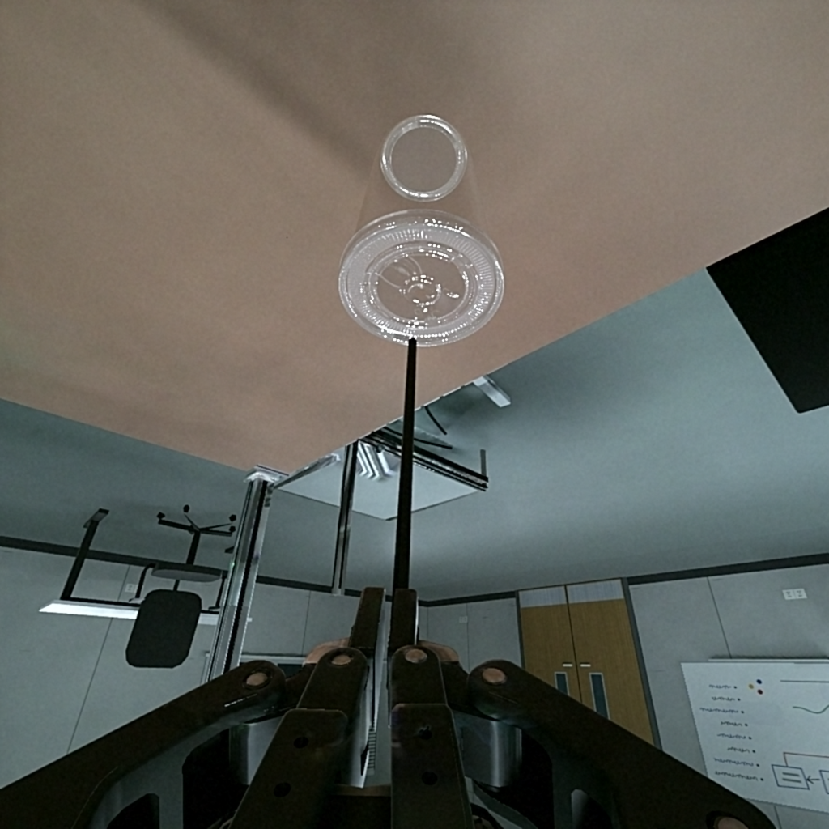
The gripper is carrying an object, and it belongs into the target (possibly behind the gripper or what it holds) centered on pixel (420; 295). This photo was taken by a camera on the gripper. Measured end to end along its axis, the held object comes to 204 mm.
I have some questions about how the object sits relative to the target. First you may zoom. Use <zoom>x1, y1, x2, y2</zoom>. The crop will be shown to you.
<zoom>270, 150, 580, 460</zoom>
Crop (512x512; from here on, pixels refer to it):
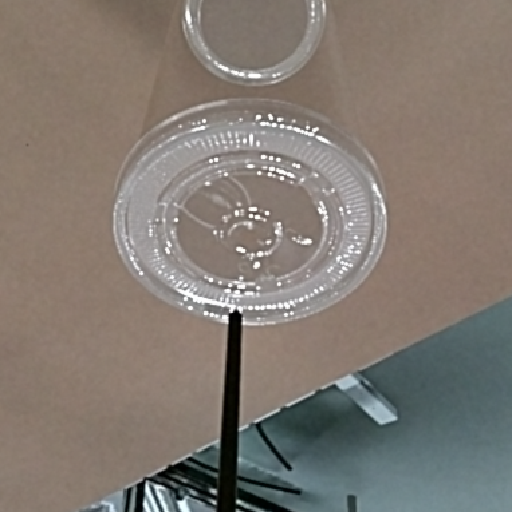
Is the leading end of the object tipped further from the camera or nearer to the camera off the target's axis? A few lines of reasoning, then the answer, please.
If it were straight, the object would be seen about 51° from end-on
It's seen about 29° from end-on
Its rear end leans 51 - 29 = 22° nearer to the camera, so its leading end points further from the camera
So: Further
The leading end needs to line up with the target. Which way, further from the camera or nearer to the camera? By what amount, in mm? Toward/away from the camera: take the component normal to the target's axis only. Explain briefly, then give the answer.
Leading end at [235, 317], target at [248, 240]
Gap along the axis ≈ 13.3 mm
Pushed straight in, it lands at [236, 291]
Its miss has a component of 51.4 px further from the camera
Scale that way ≈ 1.81 px/mm
Offset = 51.4 / 1.81 = 28.4 mm
So: 28.4 mm nearer
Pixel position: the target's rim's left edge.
[125, 236]
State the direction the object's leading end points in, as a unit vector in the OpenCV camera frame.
[0.02, -0.63, 0.78]
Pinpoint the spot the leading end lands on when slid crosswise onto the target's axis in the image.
[248, 267]
